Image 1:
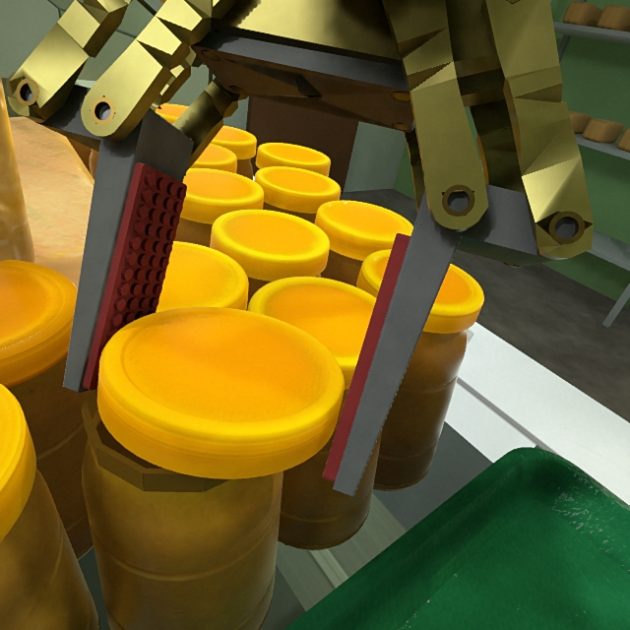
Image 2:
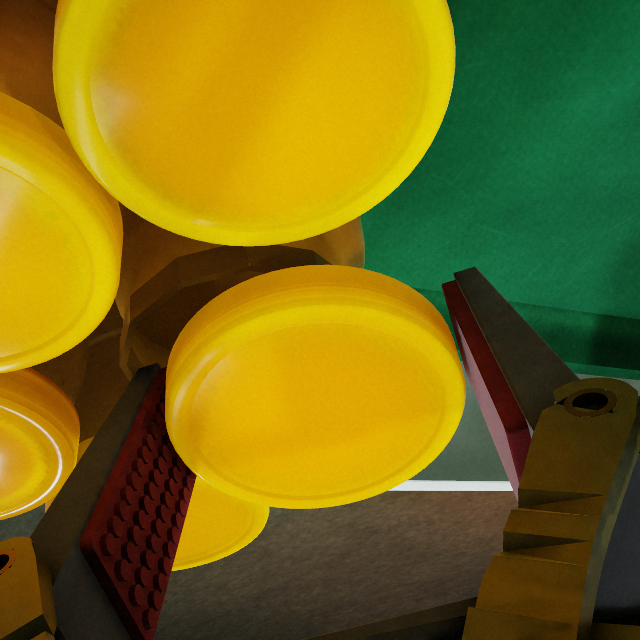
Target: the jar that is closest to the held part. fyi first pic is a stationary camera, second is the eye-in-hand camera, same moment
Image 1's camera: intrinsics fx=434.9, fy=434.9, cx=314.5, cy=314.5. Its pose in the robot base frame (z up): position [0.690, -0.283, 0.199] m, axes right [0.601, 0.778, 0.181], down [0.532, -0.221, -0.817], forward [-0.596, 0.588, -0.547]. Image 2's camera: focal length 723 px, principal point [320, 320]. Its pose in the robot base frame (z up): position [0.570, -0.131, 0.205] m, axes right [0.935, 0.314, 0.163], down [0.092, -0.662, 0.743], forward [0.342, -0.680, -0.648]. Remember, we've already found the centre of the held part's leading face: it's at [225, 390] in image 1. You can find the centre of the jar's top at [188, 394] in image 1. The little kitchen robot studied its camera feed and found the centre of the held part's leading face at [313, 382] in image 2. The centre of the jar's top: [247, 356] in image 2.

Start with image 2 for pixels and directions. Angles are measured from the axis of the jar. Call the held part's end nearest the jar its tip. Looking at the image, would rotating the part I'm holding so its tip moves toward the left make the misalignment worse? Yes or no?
No
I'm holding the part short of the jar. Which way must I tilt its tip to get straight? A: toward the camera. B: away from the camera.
A
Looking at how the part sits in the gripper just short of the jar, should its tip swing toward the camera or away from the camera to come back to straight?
Its tip should swing 9° toward the camera.
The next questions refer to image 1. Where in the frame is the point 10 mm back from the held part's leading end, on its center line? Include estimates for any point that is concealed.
[230, 357]
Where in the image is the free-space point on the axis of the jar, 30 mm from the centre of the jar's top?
[191, 304]
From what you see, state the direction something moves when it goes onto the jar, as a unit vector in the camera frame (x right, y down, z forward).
[-0.18, 0.82, 0.55]
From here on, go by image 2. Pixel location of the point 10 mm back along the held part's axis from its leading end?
[318, 419]
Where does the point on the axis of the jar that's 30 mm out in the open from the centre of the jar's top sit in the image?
[264, 482]
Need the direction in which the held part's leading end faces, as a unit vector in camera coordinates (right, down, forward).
[-0.10, -0.64, 0.76]
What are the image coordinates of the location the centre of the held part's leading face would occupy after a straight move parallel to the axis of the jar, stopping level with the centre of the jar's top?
[306, 346]
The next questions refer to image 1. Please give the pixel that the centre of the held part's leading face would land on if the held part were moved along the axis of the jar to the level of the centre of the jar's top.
[223, 416]
